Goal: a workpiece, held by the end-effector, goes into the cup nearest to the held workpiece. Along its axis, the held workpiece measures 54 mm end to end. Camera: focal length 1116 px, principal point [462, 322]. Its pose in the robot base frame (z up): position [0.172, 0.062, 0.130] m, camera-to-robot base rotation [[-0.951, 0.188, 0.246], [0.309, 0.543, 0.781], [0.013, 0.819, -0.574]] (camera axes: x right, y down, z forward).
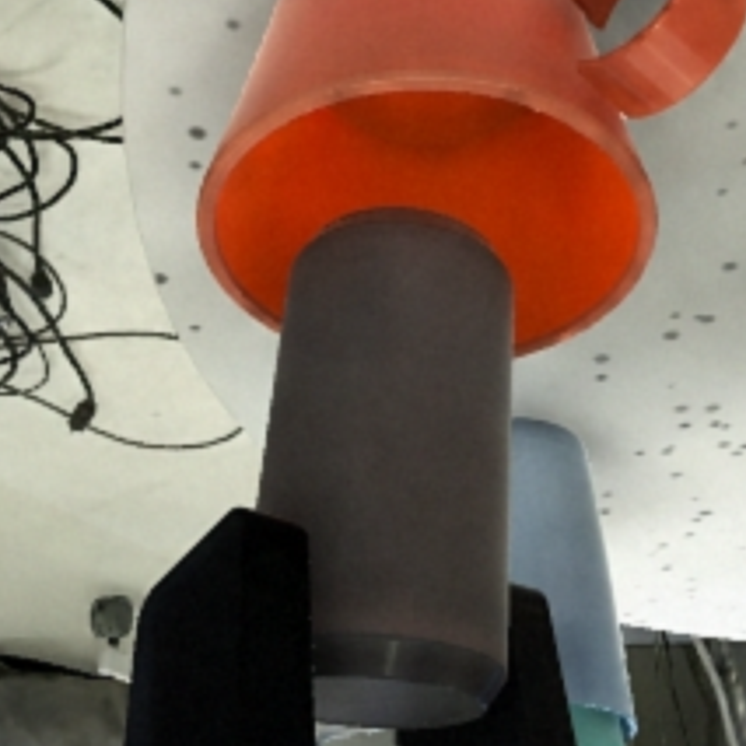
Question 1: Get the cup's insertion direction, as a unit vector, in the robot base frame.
[0.00, 0.00, -1.00]

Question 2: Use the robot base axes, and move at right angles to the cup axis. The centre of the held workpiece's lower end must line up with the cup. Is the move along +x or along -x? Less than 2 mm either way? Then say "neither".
-x

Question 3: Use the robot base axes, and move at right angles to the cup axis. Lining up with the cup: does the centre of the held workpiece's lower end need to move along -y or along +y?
+y

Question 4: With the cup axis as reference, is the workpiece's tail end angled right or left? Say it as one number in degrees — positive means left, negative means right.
3

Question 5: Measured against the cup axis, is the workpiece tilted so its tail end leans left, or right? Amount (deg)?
3 degrees left

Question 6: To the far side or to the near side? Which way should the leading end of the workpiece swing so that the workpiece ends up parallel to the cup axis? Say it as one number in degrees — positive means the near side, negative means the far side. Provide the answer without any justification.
-4

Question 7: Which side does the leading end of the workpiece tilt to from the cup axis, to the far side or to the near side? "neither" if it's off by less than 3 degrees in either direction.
near side

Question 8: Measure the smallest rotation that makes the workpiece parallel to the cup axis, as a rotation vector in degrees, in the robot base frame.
[3, -4, 0]

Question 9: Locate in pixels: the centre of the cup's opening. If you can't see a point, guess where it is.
[428, 248]

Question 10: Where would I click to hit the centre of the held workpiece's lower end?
[403, 263]

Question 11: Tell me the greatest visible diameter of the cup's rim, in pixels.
426

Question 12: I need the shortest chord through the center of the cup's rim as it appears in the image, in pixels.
269

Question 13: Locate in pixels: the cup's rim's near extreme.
[432, 92]

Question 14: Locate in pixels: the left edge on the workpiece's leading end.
[304, 257]

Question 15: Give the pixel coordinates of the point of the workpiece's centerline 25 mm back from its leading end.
[389, 444]

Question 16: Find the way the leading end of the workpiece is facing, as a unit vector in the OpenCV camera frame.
[0.04, -0.86, 0.52]

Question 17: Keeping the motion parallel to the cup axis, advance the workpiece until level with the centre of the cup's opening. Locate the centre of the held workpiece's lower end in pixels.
[404, 245]
